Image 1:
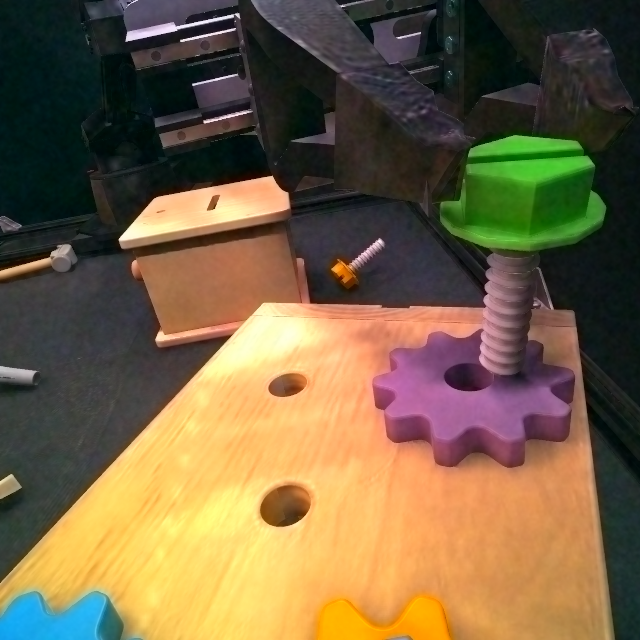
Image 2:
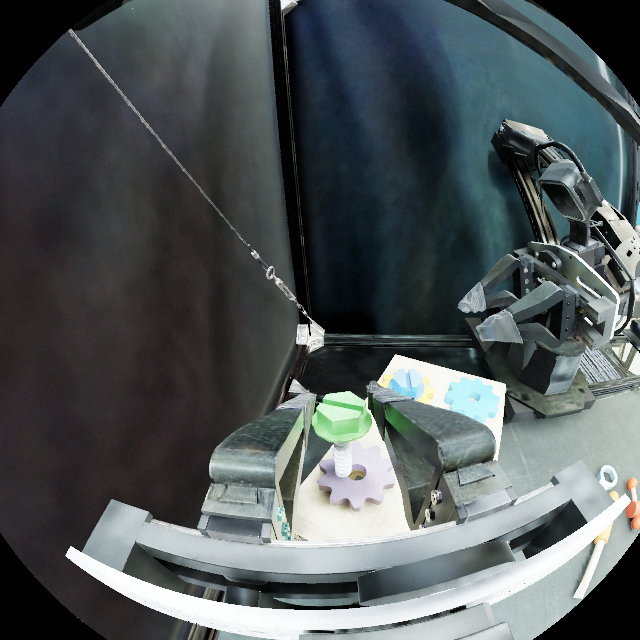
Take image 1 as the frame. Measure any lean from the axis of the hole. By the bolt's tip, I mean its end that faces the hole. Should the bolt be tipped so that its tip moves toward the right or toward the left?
Its tip should move toward the right.
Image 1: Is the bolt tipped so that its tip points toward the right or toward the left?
Its tip points toward the left.
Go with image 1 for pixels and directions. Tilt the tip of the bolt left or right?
Right
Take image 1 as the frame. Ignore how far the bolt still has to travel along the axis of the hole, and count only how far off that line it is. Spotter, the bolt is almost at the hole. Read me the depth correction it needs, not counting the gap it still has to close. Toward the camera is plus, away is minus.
+3.9 mm
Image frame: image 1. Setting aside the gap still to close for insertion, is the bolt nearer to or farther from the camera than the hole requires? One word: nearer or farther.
farther
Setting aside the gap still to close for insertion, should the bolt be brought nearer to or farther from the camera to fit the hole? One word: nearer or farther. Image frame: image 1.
nearer
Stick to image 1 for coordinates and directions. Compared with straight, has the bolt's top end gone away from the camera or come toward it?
Toward
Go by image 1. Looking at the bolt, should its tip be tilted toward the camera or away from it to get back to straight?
toward
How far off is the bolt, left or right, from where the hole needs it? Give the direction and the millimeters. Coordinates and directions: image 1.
8.1 mm right
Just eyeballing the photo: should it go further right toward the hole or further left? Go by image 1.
It should go further left.
